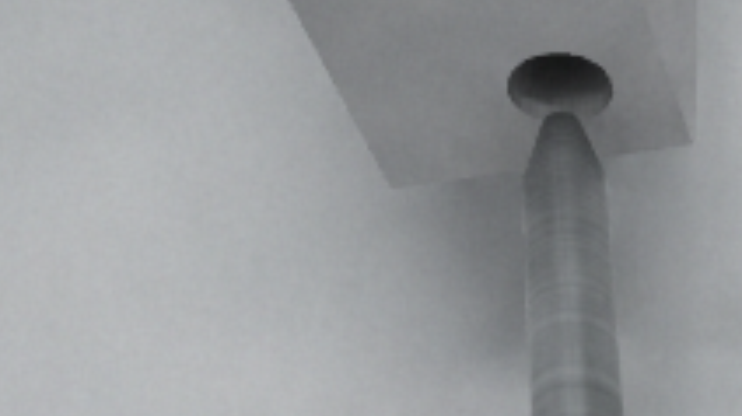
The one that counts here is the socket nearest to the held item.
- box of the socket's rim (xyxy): [507, 52, 613, 123]
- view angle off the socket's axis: 49°
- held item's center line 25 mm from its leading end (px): (576, 401)
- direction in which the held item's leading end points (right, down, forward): [-0.05, -0.78, 0.62]
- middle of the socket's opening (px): (560, 88)
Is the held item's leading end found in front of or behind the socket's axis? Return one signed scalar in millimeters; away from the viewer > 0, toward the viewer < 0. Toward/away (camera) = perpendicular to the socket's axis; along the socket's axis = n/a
2
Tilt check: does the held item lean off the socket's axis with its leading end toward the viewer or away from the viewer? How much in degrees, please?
away, 4°
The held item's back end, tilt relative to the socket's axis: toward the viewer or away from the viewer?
toward
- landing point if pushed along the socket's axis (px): (561, 103)
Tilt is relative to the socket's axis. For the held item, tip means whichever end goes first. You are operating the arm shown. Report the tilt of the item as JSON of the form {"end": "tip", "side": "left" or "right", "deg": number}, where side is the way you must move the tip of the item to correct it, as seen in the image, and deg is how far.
{"end": "tip", "side": "right", "deg": 5}
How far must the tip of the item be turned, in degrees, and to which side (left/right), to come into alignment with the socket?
5 degrees, right
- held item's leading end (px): (560, 122)
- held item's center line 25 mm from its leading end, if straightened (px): (544, 414)
